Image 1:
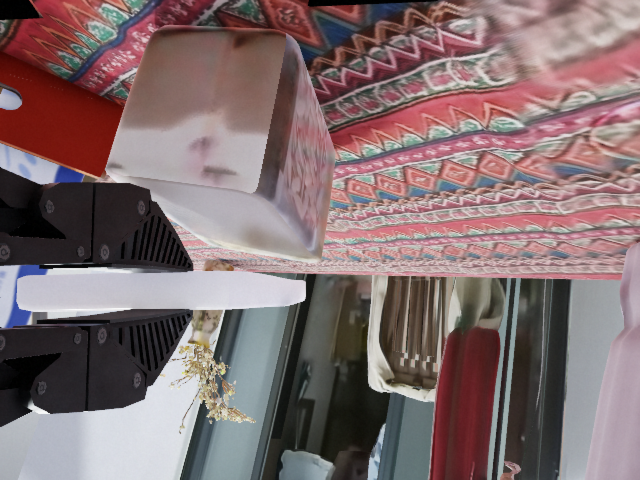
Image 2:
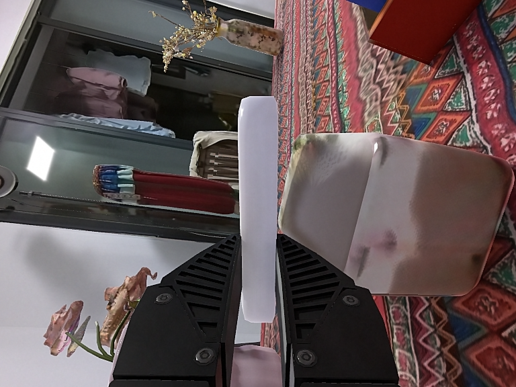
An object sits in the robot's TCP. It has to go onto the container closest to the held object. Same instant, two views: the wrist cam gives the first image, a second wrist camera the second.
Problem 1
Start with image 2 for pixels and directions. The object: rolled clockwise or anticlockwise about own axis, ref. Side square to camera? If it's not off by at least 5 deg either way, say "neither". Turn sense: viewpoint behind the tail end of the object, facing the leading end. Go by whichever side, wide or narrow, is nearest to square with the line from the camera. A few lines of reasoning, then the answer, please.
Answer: Across its leading end, its midline runs from (271, 236) to (271, 103)
Square to the camera, that would run from (271, 240) to (270, 105)
So it's rolled about 10° clockwise
So: clockwise

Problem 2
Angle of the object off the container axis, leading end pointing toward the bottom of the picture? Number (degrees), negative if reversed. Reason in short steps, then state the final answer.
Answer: Leading end at (271, 174)
20 mm back along its center line: (244, 174)
If it were straight, that would be at (244, 169)
The difference has a component of 4.5 px toward the bottom of the picture
At about 1.38 px/mm, that's 4.5 / 1.38 = 3.3 mm
Its tail end leans asin(3.3 / 20) = 9° that way, so its leading end points toward the top of the picture
So: -9

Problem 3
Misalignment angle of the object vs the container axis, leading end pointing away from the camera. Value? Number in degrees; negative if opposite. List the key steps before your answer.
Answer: If it were straight, the object would be seen about 75° from end-on
It's seen about 88° from end-on
Its tail end leans 88 - 75 = 13° further from the camera, so its leading end points nearer to the camera
So: -13

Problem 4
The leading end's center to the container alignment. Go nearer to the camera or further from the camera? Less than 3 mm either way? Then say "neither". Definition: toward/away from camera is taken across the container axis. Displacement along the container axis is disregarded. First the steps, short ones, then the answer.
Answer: Image 2: leading end at (271, 174), container at (311, 195)
Image 1: leading end at (185, 276), container at (230, 225)
Let g be the gap along the axis, d the offset away from image 2's camera, and s the offset downward in image 2
s ≈ -11.5 mm
In image 2 it looks 31.1 mm out along the axis: 0.91 g + 0.4 d + 0.01 s = 31.1
In image 1 it looks -19.0 mm across the axis (right is positive): 0.55 d + 0.84 s = -19.0
Solving: g = 41.8 mm, d = -17.0 mm
So: further

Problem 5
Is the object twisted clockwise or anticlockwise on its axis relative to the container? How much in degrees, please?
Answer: clockwise, 4 deg
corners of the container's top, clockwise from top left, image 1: (95, 168), (264, 188), (322, 265), (210, 247)
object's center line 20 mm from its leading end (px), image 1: (184, 307)
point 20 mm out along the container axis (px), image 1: (222, 253)
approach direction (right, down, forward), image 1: [0.21, -0.94, 0.26]
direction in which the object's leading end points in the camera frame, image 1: [-0.02, -0.99, 0.11]
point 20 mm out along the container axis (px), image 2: (289, 191)
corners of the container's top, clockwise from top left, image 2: (294, 133), (384, 133), (342, 303), (276, 225)
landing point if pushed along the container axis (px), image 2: (323, 182)
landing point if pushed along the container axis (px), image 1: (202, 215)
